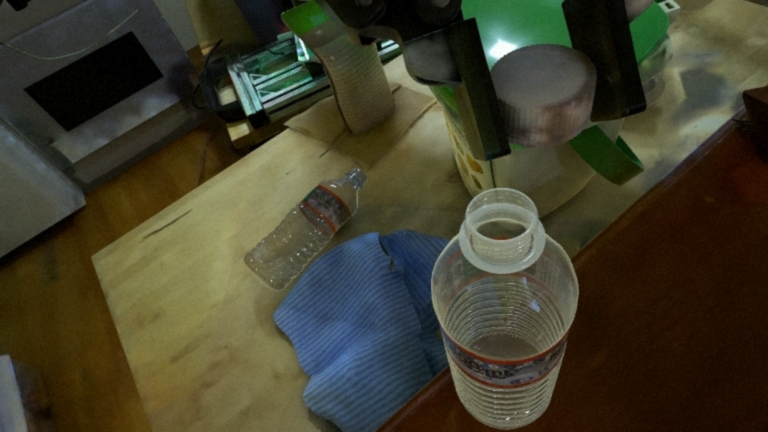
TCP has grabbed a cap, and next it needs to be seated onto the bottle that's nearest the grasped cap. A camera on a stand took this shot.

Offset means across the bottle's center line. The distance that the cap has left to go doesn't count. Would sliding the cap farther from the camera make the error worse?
Yes

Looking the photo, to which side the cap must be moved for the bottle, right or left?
Left
